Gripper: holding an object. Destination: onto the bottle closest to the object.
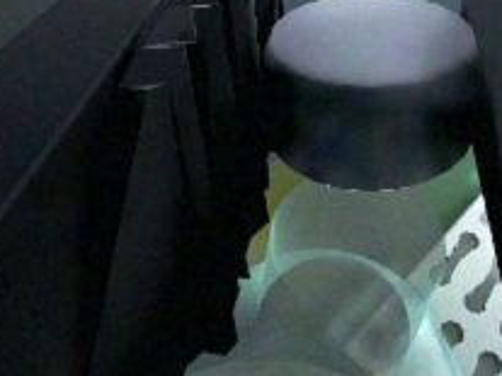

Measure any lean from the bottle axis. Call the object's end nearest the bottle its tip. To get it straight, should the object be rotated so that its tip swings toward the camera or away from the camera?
Away from the camera

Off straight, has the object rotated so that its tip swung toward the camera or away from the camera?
Toward the camera

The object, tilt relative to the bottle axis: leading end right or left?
right

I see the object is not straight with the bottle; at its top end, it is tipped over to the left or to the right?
It is tipped to the left.

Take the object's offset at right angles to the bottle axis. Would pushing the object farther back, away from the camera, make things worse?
Yes

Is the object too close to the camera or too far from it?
Too far

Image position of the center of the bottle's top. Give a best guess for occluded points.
(360, 237)

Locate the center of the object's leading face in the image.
(372, 132)

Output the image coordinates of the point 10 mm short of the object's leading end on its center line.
(372, 61)

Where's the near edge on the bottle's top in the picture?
(338, 320)

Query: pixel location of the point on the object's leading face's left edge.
(275, 123)

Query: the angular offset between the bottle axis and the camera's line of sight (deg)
37°

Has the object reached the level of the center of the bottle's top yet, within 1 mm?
no

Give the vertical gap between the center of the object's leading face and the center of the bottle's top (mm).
9.6 mm

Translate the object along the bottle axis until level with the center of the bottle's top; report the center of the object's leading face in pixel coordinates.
(359, 182)

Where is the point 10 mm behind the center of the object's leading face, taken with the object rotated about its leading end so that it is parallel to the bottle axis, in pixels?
(389, 71)

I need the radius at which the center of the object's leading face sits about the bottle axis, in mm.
8.8 mm
